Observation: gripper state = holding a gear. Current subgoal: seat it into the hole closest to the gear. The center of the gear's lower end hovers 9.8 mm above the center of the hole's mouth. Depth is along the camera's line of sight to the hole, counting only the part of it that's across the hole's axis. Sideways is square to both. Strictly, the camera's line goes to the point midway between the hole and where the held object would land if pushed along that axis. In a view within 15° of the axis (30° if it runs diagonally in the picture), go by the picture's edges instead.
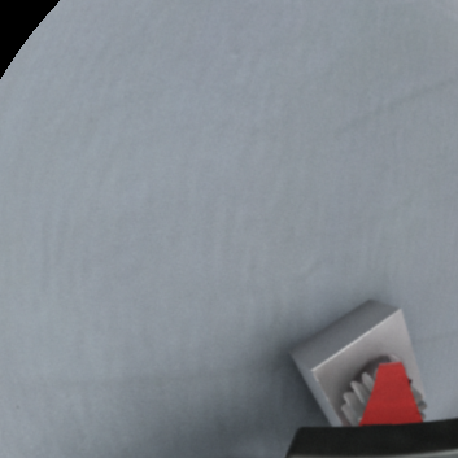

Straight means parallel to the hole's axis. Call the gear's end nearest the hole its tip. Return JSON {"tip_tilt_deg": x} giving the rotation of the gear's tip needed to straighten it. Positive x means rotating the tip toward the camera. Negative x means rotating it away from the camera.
{"tip_tilt_deg": 9}
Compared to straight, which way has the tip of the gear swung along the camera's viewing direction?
Away from the camera
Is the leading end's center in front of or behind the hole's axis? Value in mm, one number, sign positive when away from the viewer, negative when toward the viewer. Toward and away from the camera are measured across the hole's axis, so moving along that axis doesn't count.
-9
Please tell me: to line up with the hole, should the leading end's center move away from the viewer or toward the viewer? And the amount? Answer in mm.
9 mm away
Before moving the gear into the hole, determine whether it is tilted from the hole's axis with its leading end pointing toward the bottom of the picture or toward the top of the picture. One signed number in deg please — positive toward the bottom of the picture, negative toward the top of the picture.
-11
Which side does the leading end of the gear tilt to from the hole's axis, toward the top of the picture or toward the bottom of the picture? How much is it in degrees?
11° up
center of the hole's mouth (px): [379, 388]
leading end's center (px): [375, 398]
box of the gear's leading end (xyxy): [341, 367, 405, 426]
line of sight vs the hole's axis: 48°
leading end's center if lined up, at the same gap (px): [388, 394]
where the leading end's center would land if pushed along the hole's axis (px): [365, 392]
